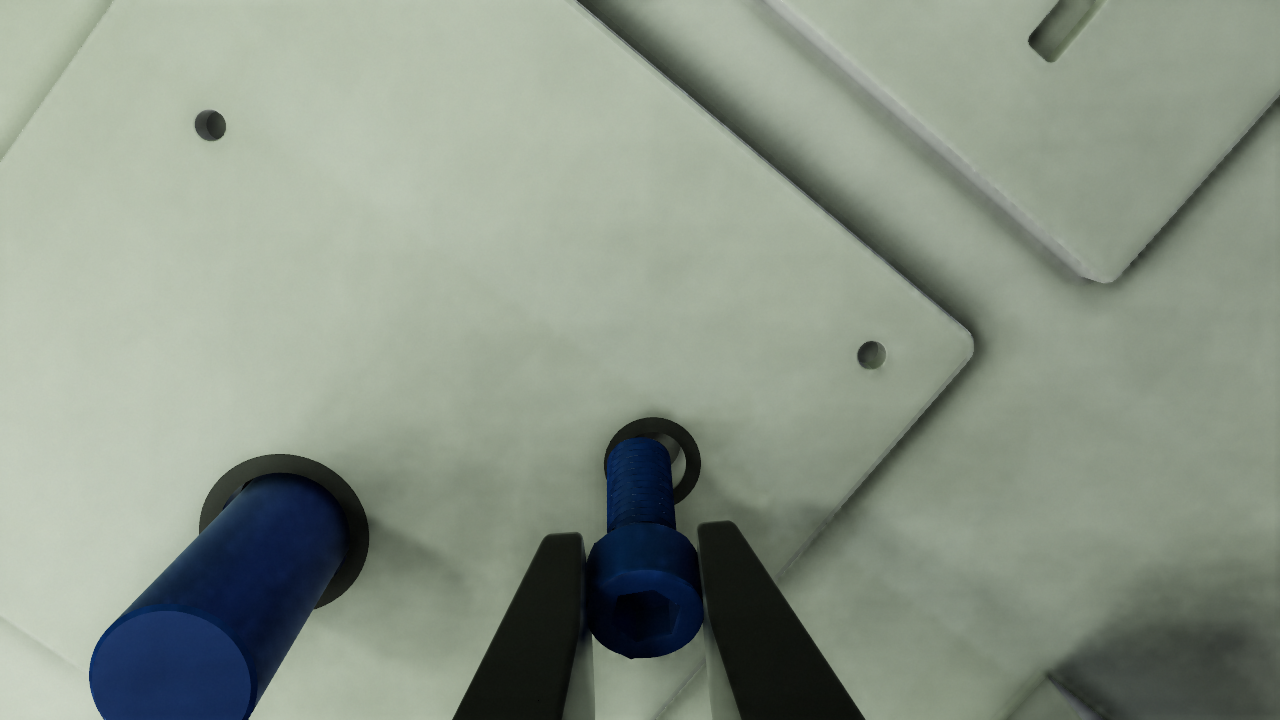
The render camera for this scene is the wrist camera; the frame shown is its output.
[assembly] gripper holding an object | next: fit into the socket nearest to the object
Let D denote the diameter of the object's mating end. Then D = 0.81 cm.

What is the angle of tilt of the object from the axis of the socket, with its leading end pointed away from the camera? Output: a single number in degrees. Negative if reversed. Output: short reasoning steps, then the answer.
If it were straight, the object would be seen about 17° from end-on
It's seen about 35° from end-on
Its back end leans 35 - 17 = 18° farther from the camera, so its leading end points closer to the camera
Answer: -18

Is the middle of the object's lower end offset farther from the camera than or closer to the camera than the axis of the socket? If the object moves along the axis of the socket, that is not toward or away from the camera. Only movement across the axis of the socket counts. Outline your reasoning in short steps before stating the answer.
Leading end at (638, 460), socket at (652, 464)
Gap along the axis ≈ 4.8 mm
Pushed straight in, it lands at (637, 450)
Its miss has a component of 16.2 px closer to the camera
Scale that way ≈ 7.32 px/mm
Offset = 16.2 / 7.32 = 2.2 mm
Answer: Closer

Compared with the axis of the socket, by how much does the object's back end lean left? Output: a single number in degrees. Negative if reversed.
3
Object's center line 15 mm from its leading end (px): (641, 535)
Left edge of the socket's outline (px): (618, 469)
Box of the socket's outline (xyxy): [619, 432, 685, 496]
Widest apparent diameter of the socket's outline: 67 px
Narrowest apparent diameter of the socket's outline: 64 px
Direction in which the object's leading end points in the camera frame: [-0.03, -0.50, 0.87]
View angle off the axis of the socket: 17°
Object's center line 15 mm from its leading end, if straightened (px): (643, 498)
